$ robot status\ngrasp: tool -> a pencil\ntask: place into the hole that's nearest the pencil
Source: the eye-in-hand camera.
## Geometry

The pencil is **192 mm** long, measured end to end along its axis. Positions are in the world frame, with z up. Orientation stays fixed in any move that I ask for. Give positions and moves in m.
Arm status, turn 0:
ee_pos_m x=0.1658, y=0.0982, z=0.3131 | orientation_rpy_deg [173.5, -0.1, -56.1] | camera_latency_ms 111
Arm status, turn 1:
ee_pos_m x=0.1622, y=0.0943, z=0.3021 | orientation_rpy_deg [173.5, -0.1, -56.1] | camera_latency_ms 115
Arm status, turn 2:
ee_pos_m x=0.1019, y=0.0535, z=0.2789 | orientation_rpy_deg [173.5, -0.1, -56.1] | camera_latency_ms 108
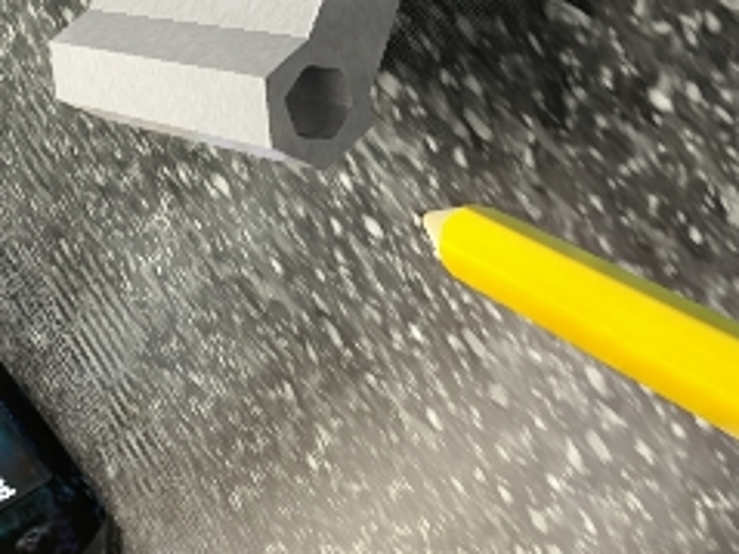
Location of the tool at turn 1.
x=0.1622, y=0.0943, z=0.3021

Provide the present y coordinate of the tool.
0.0535

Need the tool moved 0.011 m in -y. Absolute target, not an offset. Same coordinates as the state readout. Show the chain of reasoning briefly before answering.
Now at x=0.1019, y=0.0535, z=0.2789
Move by x=0.0000, y=-0.0110, z=0.0000
x: 0.1019 + 0.0000 = 0.1019
y: 0.0535 - 0.0110 = 0.0425
z: 0.2789 + 0.0000 = 0.2789
=> x=0.1019, y=0.0425, z=0.2789
